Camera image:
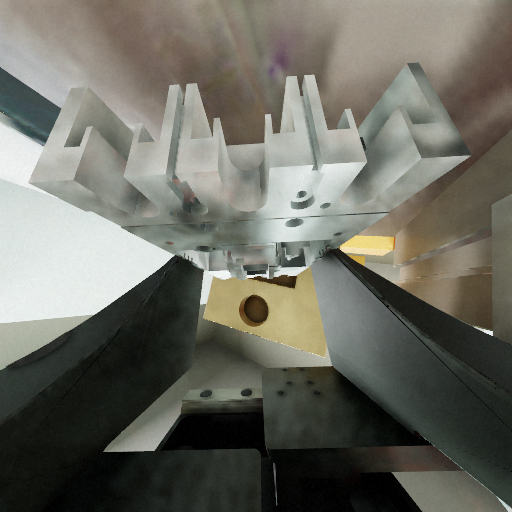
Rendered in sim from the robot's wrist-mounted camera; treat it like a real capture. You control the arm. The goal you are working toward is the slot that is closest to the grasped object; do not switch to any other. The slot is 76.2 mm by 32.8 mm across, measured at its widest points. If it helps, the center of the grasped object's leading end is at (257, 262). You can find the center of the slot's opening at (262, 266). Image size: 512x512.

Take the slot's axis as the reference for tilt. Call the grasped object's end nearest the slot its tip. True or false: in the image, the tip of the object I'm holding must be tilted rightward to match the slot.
True
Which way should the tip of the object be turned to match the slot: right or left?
Right
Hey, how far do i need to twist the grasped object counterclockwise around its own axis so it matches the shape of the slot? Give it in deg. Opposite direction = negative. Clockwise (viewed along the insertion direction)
-15.2
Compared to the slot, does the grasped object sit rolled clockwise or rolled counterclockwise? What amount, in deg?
Counterclockwise, 15.2°
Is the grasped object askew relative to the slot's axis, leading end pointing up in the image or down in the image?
Down
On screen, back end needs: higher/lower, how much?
Lower, 5.3°
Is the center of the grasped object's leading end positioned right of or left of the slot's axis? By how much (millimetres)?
Left, 2.1 mm
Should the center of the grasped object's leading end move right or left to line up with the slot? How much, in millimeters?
Right, 2.1 mm
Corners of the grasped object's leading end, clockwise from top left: (221, 250), (292, 246), (295, 275), (220, 279)
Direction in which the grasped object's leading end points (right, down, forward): [0.03, 0.28, 0.96]
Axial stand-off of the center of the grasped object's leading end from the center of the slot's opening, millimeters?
Unclear when looking along the axis: roughly 2 to 19 mm. A side view would help.
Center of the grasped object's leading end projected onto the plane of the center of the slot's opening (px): (260, 264)
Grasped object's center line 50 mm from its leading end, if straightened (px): (240, 253)
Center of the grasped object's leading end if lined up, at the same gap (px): (259, 265)
